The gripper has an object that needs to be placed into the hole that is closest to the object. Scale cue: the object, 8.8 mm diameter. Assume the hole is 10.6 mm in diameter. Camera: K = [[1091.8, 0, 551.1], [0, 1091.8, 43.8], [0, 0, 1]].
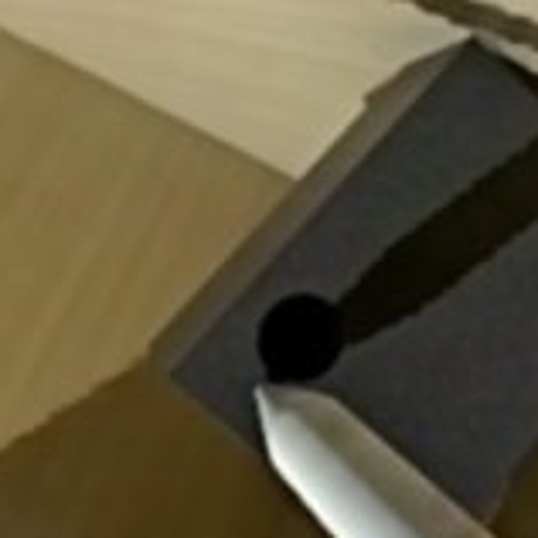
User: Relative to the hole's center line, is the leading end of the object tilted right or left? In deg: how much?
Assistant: Left, 8 deg

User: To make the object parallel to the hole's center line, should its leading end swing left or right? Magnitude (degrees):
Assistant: Right, 8 deg

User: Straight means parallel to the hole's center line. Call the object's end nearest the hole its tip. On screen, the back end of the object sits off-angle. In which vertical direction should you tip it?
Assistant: Up

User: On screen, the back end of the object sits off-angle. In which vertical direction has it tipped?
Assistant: Down

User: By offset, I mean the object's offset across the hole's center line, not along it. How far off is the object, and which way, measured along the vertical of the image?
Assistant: 6 mm toward the bottom

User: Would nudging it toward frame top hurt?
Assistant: No
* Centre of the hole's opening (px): [301, 337]
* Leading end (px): [262, 388]
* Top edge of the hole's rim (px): [303, 293]
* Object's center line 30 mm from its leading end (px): [355, 482]
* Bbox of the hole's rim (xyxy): [257, 293, 344, 383]
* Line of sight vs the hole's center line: 13 deg
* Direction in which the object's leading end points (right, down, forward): [-0.52, -0.03, 0.85]

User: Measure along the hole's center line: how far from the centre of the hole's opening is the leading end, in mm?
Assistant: Can't tell exactly when looking along the axis: probably 0 to 13 mm. A look from the side would help.
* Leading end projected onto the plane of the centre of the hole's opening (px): [261, 387]
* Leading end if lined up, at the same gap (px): [303, 338]
